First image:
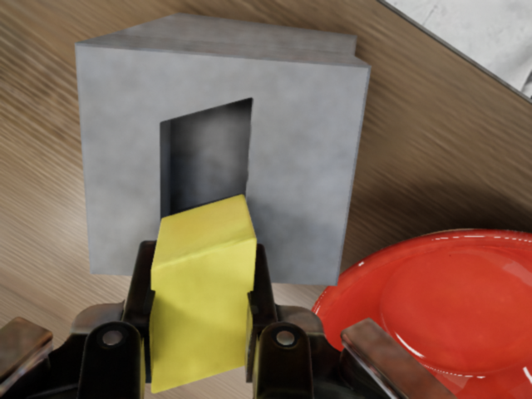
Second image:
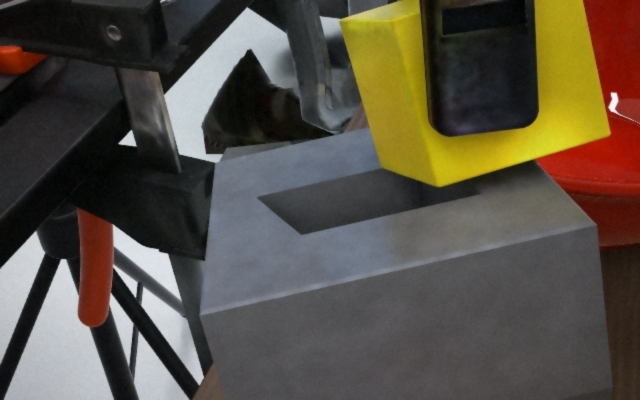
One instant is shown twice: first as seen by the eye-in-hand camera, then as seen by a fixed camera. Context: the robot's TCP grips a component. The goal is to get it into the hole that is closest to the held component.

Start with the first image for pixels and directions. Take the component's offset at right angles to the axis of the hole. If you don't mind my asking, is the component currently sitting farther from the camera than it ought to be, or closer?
farther
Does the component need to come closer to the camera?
Yes.
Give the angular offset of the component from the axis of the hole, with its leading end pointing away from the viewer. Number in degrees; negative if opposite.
4.8
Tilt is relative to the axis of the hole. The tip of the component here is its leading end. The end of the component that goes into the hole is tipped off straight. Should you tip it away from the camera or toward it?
toward
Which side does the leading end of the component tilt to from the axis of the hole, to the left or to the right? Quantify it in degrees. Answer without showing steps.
left, 3.6°
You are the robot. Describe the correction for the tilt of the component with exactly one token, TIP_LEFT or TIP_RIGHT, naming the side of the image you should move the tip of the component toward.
TIP_RIGHT
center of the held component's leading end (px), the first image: (201, 259)
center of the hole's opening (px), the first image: (204, 171)
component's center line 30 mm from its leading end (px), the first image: (200, 305)
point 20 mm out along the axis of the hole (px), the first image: (198, 194)
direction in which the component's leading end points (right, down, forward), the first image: [-0.11, -0.32, 0.94]
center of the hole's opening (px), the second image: (361, 195)
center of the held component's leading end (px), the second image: (489, 153)
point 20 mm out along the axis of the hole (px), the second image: (345, 114)
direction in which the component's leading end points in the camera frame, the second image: [0.28, 0.91, 0.31]
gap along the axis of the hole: 3.2 mm
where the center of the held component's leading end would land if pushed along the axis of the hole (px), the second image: (490, 165)
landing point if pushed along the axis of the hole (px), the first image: (202, 255)
